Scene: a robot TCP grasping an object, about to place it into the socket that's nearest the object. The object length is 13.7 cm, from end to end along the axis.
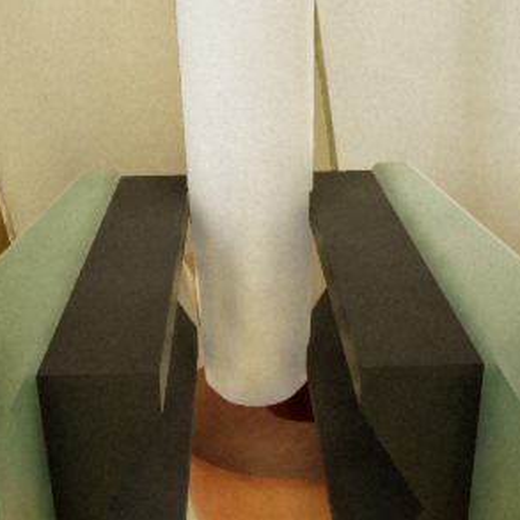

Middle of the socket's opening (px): [330, 382]
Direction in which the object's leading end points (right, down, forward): [0.04, 0.84, 0.54]
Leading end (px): [257, 382]
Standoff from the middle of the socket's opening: 2 mm
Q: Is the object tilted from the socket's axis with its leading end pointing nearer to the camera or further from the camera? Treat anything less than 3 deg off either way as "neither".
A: Further
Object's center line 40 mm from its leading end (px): [245, 25]
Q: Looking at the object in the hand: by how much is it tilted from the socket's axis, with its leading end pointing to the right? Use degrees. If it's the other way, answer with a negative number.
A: -9
